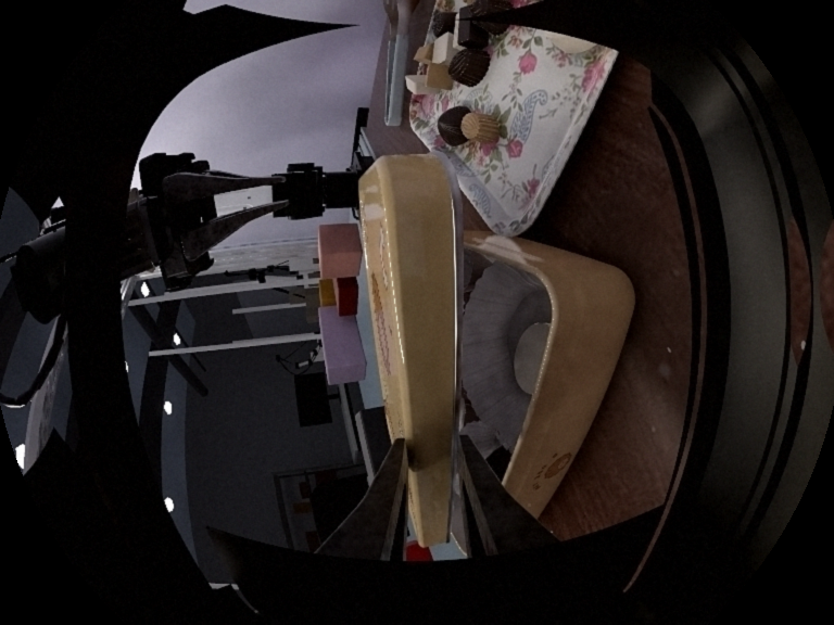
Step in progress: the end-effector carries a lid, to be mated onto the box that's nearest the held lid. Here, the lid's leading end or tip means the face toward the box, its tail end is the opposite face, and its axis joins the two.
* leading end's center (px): [417, 369]
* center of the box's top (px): [446, 415]
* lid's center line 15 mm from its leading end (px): [388, 374]
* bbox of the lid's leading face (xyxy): [385, 141, 461, 550]
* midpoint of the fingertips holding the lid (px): [432, 447]
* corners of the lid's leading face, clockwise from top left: [385, 174], [461, 141], [449, 550], [406, 422]
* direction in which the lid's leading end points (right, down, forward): [0.97, -0.14, 0.19]
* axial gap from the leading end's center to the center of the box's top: 15.1 mm
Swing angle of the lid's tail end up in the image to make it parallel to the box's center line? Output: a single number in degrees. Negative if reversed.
-1
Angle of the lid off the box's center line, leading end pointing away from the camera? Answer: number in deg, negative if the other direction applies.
-9
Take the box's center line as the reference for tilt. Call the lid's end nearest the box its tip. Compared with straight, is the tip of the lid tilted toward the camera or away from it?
The tip is tilted 9° toward the camera.
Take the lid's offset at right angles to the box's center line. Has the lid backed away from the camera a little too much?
No
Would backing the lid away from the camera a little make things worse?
No
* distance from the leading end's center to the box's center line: 30.3 mm
